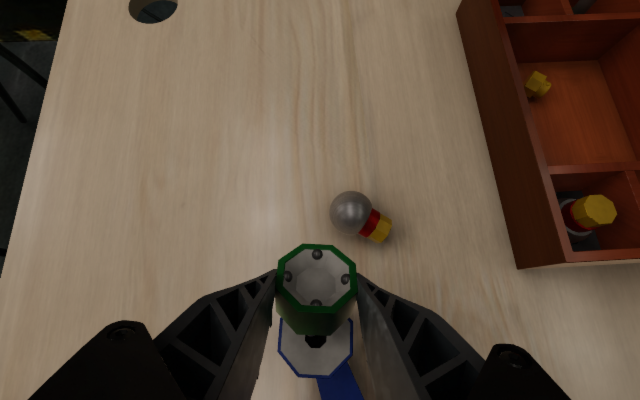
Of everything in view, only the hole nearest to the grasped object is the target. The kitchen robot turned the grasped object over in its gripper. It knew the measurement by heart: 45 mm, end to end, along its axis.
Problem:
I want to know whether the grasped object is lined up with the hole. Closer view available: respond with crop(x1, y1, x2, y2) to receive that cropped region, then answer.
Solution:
crop(250, 290, 350, 390)
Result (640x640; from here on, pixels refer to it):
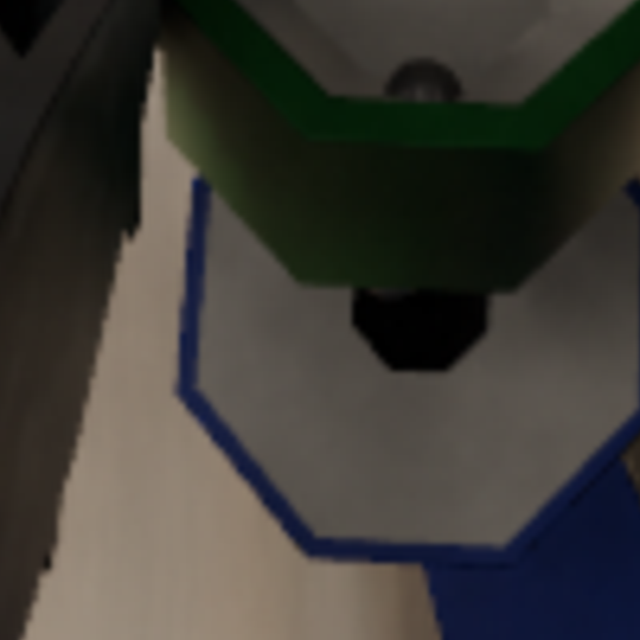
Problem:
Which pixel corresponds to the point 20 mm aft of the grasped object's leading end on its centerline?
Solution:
(405, 122)
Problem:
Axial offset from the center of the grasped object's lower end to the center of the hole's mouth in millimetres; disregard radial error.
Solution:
Can't tell exactly from nearly end-on: roughly 2 to 19 mm. A look from the side would settle it.
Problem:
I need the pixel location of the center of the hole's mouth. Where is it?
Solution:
(422, 297)
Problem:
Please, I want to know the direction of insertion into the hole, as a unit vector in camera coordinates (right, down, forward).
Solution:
[-0.01, 0.30, 0.95]
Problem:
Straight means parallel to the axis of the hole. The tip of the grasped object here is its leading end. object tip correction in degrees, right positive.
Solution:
3
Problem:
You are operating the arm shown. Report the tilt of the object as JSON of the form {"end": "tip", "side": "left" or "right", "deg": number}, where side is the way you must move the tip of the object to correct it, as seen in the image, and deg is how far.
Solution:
{"end": "tip", "side": "right", "deg": 3}
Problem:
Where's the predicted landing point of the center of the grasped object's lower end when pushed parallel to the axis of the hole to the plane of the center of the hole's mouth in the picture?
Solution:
(392, 253)
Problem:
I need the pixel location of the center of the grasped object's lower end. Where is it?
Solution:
(390, 260)
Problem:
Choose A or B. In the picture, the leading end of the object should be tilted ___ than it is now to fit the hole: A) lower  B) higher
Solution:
B
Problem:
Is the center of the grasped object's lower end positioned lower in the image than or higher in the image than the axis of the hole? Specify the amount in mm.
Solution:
3.1 mm higher
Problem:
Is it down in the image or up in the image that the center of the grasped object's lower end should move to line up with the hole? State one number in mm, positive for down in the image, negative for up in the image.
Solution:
3.1
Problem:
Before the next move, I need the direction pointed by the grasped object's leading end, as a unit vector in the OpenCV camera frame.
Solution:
[-0.07, 0.74, 0.67]
